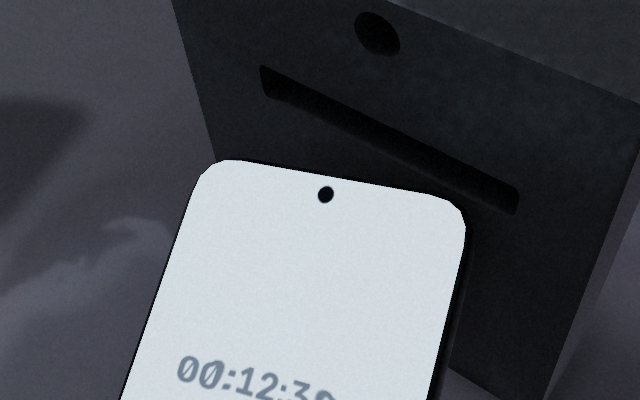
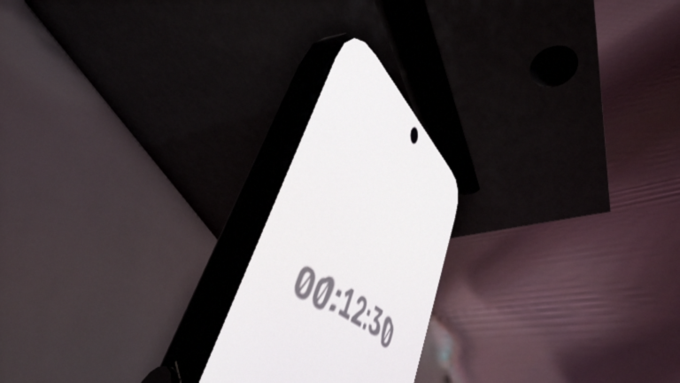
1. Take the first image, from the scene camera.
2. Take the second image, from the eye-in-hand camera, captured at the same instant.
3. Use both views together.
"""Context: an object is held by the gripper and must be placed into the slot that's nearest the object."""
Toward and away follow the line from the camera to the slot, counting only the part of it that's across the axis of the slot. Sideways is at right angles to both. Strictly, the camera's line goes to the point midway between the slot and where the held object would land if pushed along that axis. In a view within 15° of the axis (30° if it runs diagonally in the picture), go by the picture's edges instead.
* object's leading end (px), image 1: (338, 178)
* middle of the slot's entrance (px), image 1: (378, 137)
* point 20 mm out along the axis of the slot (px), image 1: (328, 193)
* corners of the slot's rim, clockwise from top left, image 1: (257, 62), (520, 190), (514, 221), (263, 94)
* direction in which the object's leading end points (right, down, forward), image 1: [0.28, -0.93, 0.26]
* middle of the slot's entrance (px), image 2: (432, 101)
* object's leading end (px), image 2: (403, 117)
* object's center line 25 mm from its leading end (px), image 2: (376, 201)
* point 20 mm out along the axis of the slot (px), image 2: (432, 142)
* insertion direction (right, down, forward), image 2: [0.15, -0.66, 0.74]
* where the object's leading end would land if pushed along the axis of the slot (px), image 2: (405, 95)
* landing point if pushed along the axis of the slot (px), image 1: (365, 147)
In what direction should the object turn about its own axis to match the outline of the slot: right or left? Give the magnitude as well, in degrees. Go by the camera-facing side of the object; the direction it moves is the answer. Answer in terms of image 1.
4° right
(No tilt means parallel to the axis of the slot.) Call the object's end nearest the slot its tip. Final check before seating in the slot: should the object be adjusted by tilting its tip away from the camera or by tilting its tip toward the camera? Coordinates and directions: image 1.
It should be adjusted by tilting its tip 10° away from the camera.
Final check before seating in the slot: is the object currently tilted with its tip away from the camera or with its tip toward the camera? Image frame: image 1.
It is tilted with its tip 10° toward the camera.
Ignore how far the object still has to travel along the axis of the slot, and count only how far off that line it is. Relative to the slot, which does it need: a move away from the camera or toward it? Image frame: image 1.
toward
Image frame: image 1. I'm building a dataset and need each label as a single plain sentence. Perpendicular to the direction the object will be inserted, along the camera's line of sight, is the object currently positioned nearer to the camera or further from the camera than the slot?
It is positioned further from the camera.
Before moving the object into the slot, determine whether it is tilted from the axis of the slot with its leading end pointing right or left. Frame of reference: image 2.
right
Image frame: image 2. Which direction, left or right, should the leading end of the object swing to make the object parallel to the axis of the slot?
left
